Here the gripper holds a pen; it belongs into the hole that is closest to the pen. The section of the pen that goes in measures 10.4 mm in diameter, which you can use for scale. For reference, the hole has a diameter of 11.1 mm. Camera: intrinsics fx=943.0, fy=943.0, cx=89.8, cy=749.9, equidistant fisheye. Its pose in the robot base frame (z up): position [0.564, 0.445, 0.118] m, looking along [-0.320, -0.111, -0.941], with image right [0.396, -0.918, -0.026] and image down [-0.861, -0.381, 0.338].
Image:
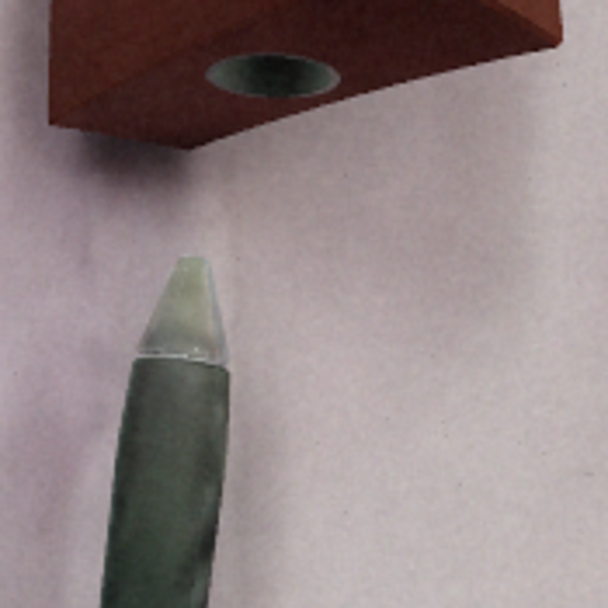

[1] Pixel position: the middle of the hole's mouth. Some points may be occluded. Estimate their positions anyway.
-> [272, 77]

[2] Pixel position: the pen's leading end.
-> [193, 257]

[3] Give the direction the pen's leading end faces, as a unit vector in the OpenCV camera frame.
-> [0.10, -0.94, -0.33]

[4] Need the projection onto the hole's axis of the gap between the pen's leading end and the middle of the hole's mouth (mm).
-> 19

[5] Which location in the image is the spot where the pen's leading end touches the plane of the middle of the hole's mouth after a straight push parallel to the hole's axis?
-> [195, 73]

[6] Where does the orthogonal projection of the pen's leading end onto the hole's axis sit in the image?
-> [272, 261]

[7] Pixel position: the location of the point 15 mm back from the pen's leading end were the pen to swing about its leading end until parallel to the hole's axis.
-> [190, 413]

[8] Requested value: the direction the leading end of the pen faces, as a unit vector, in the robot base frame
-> [0.95, 0.30, -0.01]

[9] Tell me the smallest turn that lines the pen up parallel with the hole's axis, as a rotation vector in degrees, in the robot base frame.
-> [0, 0, 5]

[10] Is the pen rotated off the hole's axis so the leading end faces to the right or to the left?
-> Right

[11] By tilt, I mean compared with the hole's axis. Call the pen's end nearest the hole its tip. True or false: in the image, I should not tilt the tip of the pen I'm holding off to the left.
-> False

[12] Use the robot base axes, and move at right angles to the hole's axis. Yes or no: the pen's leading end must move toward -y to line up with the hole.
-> Yes
